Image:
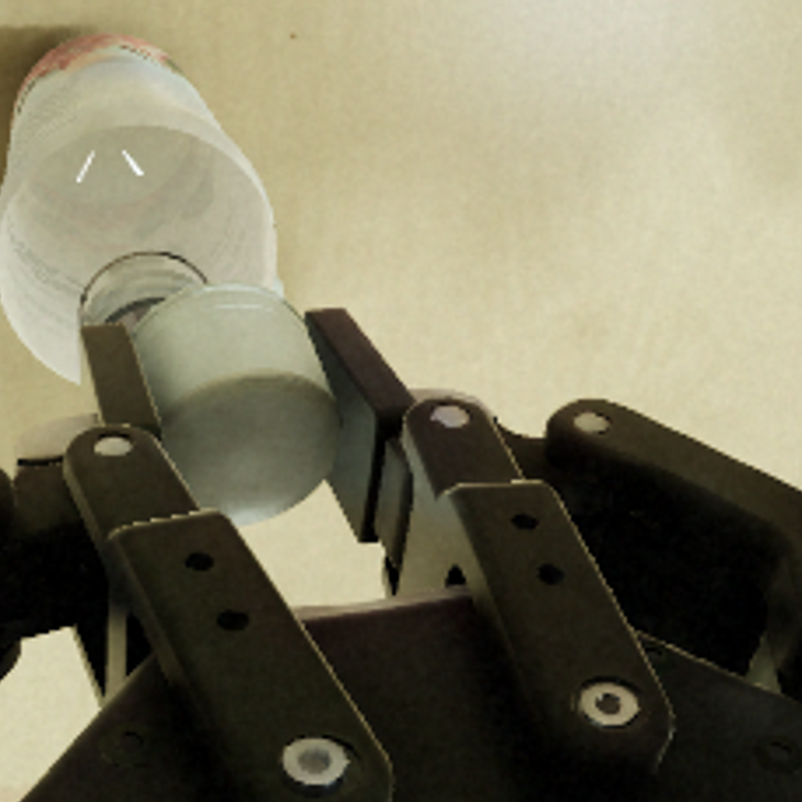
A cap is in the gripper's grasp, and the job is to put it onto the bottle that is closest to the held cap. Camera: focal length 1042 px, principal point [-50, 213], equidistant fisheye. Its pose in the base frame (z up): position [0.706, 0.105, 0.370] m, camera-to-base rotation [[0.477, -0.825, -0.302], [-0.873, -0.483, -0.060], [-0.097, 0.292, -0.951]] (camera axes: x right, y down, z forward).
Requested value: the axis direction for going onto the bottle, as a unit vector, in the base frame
[0.00, 0.00, -1.00]

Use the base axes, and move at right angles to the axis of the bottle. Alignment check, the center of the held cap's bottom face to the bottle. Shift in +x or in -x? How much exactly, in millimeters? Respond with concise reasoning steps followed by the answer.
Move right ≈ -9.4 mm, along [0.73, -0.69, 0.00]
Move away from the camera ≈ 2.2 mm, along [-0.69, -0.73, 0.00]
x: -9.4 × 0.73 + 2.2 × -0.69 = -8.4 mm
Answer: 8.4 mm -x

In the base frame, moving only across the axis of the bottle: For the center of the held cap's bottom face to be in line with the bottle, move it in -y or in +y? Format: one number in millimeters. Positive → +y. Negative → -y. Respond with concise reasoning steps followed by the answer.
Move right ≈ -9.4 mm, along [0.73, -0.69, 0.00]
Move away from the camera ≈ 2.2 mm, along [-0.69, -0.73, 0.00]
y: -9.4 × -0.69 + 2.2 × -0.73 = 4.9 mm
Answer: 4.9

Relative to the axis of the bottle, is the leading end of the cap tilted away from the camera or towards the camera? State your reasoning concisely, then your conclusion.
Leading end at [214, 362]
20 mm back along its center line: [240, 443]
If it were straight, that would be at [232, 420]
The difference has a component of 25.4 px away from the camera
At about 5.81 px/mm, that's 25.4 / 5.81 = 4.4 mm
Its rear end leans asin(4.4 / 20) = 13° that way, so its leading end points towards the camera
Answer: Towards

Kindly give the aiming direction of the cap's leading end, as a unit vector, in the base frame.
[0.14, 0.17, -0.98]

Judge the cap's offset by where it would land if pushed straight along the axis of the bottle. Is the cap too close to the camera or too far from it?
Too close

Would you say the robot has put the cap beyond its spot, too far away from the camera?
No

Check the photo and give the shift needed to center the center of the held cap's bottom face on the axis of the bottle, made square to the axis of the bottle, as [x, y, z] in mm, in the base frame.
[-8.3, 4.8, 0.0]
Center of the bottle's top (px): [157, 363]
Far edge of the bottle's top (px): [173, 424]
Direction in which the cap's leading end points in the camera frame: [0.01, -0.48, 0.88]
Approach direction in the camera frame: [0.10, -0.29, 0.95]
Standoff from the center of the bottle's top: 9.8 mm
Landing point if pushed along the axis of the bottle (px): [206, 338]
